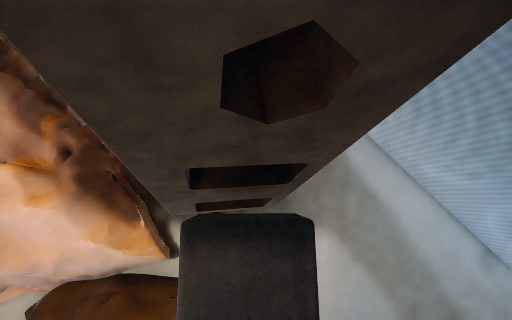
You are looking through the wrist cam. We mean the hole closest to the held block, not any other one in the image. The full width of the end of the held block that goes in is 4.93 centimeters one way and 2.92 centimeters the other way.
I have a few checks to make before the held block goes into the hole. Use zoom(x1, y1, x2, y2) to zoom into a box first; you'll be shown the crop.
zoom(80, 40, 360, 320)
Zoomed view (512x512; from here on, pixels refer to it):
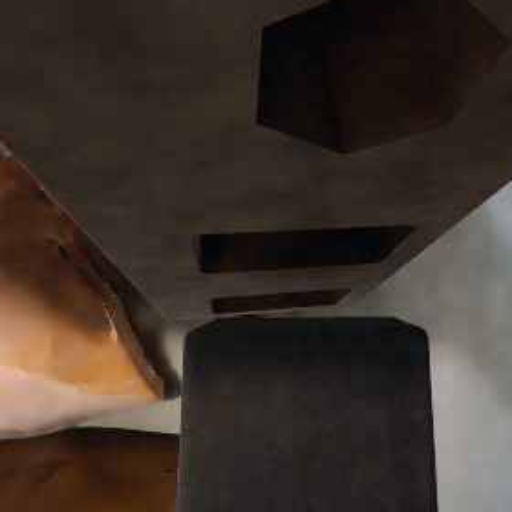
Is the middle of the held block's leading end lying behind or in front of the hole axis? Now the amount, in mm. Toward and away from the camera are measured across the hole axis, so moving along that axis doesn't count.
in front, 1.5 mm
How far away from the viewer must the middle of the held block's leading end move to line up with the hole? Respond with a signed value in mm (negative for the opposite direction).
1.5
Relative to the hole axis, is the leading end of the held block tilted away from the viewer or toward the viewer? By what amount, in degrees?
toward, 13 degrees
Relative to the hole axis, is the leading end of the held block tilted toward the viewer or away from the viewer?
toward
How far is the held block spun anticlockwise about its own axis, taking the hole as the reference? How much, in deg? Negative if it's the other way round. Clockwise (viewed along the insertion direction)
8
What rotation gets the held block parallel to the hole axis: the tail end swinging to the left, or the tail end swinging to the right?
right
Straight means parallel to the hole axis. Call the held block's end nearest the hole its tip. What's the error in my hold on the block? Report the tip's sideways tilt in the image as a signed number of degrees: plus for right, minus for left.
6°
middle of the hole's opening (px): (301, 251)
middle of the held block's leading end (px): (306, 321)
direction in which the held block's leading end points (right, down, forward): [-0.01, -0.99, 0.15]
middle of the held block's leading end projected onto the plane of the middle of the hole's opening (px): (299, 249)
